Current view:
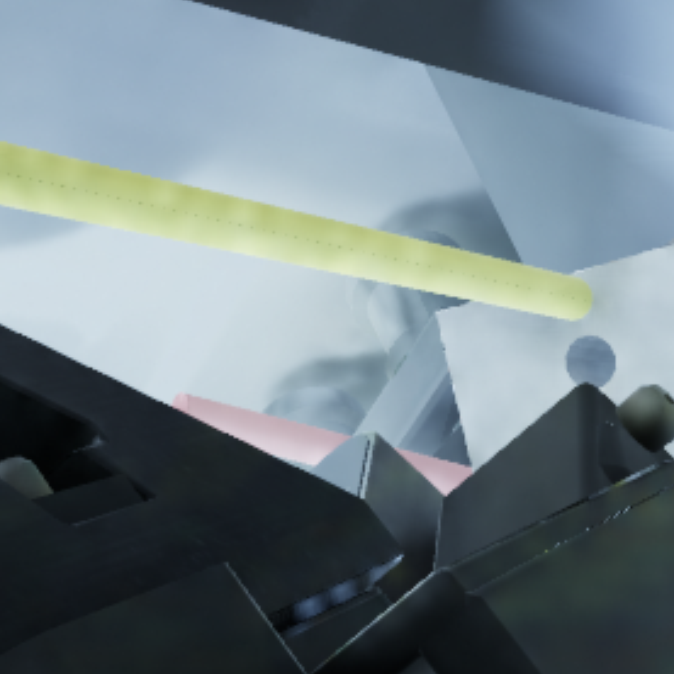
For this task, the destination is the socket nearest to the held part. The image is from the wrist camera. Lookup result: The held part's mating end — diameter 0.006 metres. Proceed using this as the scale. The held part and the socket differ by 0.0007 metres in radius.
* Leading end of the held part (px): (571, 298)
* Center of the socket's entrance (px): (590, 362)
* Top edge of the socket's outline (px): (593, 335)
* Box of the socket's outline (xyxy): [565, 335, 615, 389]
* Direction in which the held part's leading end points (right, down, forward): [0.67, 0.21, 0.71]
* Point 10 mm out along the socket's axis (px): (557, 357)
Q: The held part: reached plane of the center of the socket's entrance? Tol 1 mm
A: No
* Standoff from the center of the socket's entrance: 4.4 mm
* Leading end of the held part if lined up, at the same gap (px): (576, 360)
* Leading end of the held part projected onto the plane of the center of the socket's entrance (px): (586, 300)
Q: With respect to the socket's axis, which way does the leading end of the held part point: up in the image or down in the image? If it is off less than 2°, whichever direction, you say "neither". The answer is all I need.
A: neither
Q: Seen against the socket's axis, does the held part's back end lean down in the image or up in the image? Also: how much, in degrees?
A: 1° up
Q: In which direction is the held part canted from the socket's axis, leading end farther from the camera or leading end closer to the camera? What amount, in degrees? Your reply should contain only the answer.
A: 0°
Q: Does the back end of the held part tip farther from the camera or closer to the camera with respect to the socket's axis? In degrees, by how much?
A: 0°
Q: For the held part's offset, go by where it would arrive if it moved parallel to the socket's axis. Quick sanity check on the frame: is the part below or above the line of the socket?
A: Above
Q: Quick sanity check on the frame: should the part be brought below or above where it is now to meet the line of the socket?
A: Below
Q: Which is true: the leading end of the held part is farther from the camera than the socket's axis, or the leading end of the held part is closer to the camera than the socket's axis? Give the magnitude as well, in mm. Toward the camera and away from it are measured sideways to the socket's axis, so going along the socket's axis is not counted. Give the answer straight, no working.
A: 1.6 mm farther
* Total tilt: 1°
